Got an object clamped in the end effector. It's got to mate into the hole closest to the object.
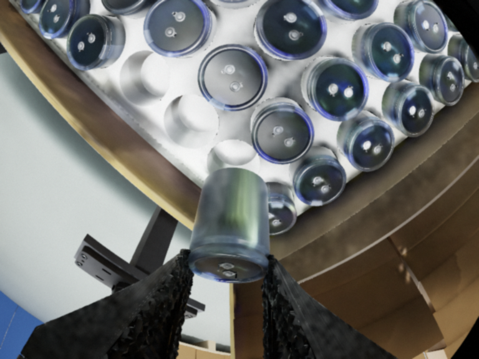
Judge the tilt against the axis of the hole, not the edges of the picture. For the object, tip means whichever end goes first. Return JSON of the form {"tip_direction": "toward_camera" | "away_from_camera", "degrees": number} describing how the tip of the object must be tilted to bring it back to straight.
{"tip_direction": "away_from_camera", "degrees": 12}
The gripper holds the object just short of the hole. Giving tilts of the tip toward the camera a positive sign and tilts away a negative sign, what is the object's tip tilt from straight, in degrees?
+12°
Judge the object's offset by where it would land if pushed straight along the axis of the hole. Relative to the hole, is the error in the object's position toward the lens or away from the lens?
Toward the lens
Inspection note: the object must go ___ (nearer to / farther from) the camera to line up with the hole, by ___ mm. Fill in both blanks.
Farther from, 2 mm
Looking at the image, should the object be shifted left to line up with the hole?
Yes
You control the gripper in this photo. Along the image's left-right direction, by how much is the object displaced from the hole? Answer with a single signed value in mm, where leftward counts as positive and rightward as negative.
-3 mm
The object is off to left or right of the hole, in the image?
Right
